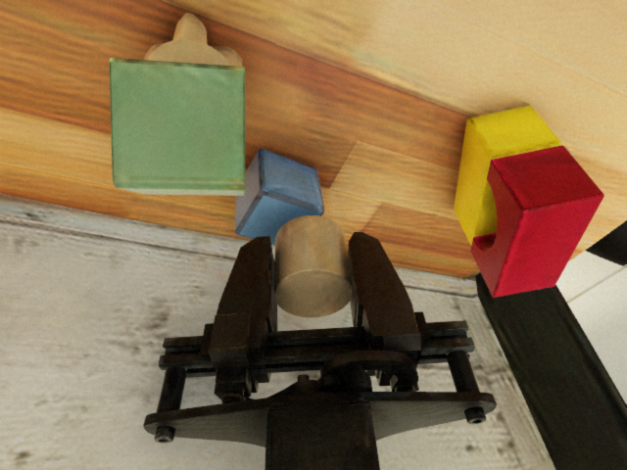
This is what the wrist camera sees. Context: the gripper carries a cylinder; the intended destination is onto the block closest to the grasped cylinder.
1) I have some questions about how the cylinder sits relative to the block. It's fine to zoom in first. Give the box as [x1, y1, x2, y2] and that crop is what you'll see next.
[220, 120, 450, 350]
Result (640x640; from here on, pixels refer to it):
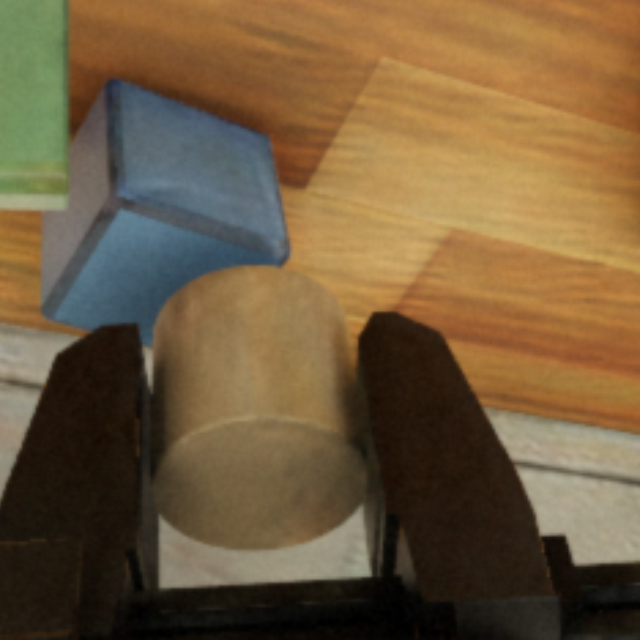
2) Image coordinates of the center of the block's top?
(165, 288)
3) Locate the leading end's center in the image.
(251, 335)
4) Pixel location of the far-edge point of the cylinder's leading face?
(255, 399)
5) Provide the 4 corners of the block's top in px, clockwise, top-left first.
(112, 196), (295, 253), (209, 365), (38, 322)
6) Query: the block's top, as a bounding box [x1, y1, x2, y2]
[38, 196, 295, 365]
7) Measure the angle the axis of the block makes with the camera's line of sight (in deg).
47 degrees
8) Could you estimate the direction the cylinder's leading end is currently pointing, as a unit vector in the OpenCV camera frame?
[-0.05, -0.70, 0.71]
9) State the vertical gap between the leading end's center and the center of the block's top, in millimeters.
10 mm
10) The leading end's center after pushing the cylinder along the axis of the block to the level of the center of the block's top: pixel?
(244, 287)
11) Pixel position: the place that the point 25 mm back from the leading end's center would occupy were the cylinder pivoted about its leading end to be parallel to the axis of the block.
(271, 475)
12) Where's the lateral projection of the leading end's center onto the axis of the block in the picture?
(169, 337)
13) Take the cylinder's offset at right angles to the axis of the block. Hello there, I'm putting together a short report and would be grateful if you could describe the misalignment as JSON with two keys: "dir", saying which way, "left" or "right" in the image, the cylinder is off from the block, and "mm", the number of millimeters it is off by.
{"dir": "right", "mm": 12}
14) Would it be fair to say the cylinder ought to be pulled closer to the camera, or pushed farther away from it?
pulled
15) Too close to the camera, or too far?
Too far.
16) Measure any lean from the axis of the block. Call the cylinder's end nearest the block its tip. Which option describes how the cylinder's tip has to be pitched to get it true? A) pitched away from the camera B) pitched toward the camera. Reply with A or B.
B
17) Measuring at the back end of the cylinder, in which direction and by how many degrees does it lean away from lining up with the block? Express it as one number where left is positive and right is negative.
+4°
